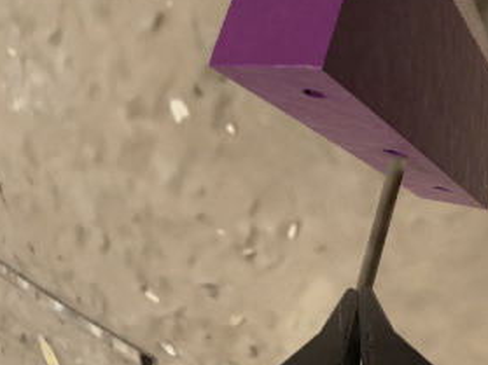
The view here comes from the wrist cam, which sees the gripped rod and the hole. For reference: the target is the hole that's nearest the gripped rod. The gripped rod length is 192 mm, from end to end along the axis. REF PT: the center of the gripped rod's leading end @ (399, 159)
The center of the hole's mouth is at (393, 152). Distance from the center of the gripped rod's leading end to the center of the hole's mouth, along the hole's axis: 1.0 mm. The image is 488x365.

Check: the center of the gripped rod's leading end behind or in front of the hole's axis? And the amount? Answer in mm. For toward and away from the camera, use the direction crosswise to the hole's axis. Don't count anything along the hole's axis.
Hard to tell from this view: somewhere between 2.0 mm in front and 8.0 mm behind. I'd look again from closer, or from another side.
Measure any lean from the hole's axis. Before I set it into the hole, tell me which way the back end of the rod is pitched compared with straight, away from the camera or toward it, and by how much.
Away from the camera by 9°
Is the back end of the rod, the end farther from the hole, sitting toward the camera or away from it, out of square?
Away from it
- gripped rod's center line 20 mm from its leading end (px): (380, 226)
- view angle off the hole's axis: 78°
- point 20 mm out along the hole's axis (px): (376, 221)
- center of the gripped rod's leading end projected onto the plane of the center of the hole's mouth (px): (400, 156)
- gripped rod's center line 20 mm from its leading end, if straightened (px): (382, 227)
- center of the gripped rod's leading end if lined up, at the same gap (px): (392, 155)
